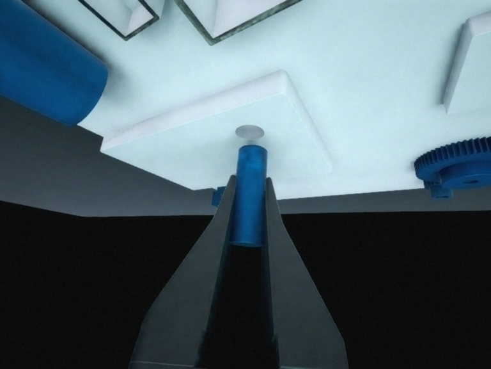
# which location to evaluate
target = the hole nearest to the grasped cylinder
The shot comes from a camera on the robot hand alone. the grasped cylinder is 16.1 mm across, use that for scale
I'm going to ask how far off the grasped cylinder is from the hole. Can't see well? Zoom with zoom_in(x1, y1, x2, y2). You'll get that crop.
zoom_in(190, 60, 380, 250)
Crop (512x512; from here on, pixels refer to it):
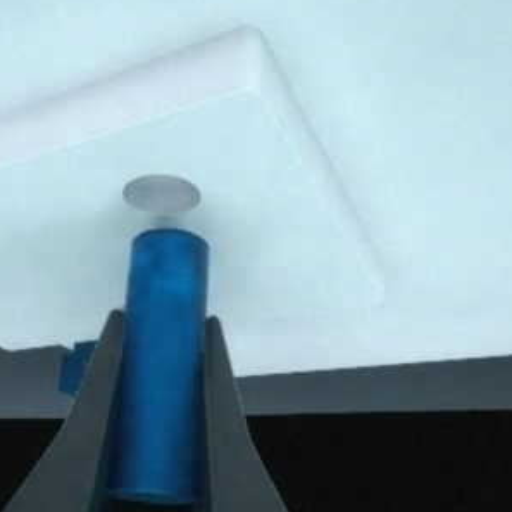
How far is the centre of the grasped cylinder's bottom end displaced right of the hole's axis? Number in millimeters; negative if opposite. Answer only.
2.5
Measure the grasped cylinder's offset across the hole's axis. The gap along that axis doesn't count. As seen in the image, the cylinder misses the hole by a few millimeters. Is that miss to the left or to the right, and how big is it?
To the right, 2.5 mm
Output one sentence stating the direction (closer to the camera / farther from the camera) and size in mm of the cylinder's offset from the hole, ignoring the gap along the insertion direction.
The cylinder is 7.3 mm closer to the camera.
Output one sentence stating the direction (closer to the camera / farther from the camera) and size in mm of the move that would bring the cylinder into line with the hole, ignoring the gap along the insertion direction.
Move it 7.3 mm farther from the camera.
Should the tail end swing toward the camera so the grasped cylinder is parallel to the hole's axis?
No
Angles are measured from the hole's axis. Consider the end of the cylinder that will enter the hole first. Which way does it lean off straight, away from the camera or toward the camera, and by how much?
Away from the camera, 3°
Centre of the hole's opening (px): (161, 196)
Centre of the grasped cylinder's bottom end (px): (170, 246)
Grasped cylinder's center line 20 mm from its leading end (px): (163, 339)
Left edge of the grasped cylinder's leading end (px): (130, 243)
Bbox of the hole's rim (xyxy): [123, 175, 200, 215]
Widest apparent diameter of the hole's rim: 77 px
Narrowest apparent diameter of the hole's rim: 40 px
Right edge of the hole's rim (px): (200, 198)
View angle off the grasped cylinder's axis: 61°
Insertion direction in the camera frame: [0.07, -0.95, 0.31]
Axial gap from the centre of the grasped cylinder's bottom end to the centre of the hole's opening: 15.6 mm
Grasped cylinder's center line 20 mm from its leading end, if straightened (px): (164, 341)
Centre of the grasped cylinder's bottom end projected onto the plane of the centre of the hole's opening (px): (174, 179)
